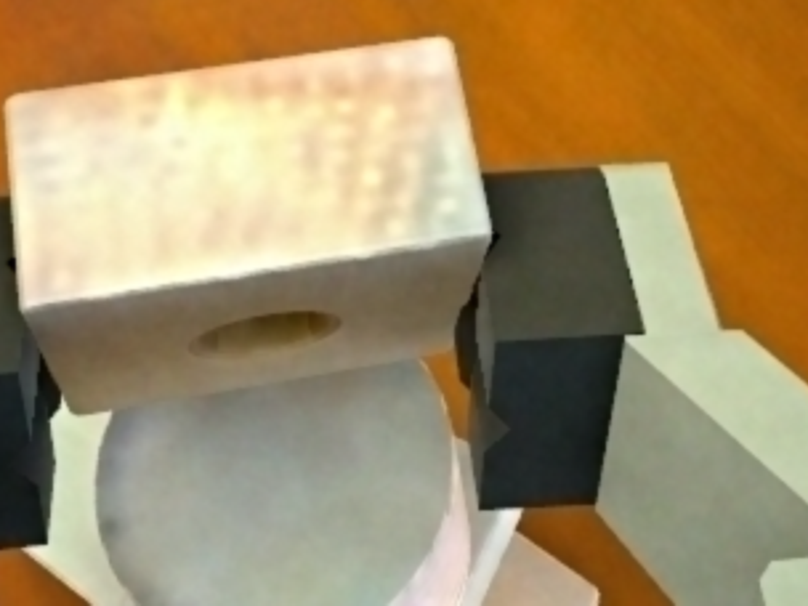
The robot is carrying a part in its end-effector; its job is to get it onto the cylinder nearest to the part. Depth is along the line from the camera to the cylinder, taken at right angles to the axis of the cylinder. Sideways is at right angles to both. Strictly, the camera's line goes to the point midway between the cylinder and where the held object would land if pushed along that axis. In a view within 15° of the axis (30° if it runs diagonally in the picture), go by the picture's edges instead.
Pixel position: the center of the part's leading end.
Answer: [253, 295]
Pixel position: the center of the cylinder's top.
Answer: [274, 465]
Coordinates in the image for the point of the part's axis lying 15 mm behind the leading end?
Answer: [251, 234]
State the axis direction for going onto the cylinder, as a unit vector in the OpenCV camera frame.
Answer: [0.02, 0.52, 0.85]
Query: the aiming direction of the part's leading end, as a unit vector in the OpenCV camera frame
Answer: [-0.12, 0.46, 0.88]
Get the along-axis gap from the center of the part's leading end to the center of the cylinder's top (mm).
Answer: 8.8 mm
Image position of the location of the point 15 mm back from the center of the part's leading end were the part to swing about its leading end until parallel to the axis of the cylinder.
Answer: [221, 220]
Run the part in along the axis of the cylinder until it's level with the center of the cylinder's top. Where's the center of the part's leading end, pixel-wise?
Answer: [269, 332]
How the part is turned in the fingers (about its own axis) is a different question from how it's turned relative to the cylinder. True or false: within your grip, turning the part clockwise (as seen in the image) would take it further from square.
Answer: False
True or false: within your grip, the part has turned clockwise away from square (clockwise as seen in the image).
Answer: False
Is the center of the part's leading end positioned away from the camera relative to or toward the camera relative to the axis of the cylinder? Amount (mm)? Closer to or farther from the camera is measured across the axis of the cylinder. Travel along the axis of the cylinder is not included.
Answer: Away, 10.2 mm
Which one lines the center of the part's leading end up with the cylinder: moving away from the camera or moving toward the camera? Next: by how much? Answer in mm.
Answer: Toward, 10.2 mm
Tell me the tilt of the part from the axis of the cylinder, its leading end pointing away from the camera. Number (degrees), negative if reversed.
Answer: +7
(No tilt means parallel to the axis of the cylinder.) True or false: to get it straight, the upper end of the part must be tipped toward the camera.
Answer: False
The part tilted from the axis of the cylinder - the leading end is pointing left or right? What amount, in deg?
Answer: Left, 5°
